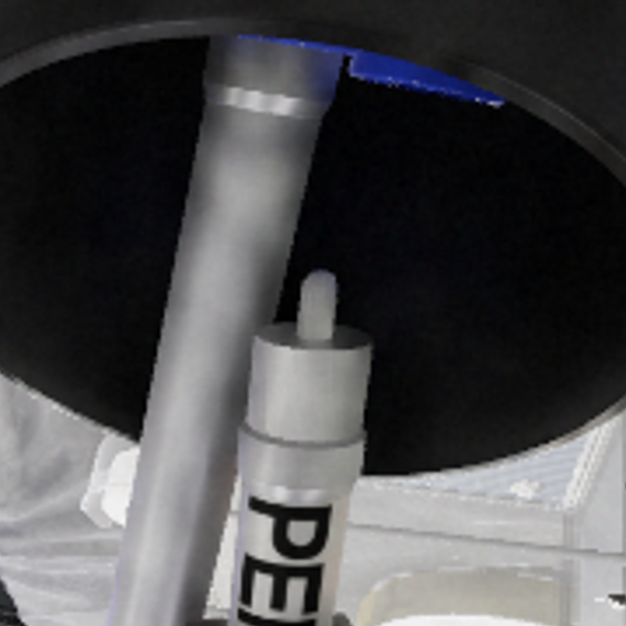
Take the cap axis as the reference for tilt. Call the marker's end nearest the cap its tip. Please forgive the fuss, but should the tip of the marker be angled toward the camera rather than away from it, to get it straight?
No
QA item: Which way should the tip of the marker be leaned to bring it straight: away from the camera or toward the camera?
The tip should be leaned 5° away from the camera.
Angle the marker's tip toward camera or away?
away
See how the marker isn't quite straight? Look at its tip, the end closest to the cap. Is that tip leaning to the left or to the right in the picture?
Left
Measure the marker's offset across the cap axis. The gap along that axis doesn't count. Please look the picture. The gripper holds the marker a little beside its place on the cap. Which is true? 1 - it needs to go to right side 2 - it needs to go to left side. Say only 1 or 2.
1
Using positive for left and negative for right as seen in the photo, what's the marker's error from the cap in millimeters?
+5.4 mm
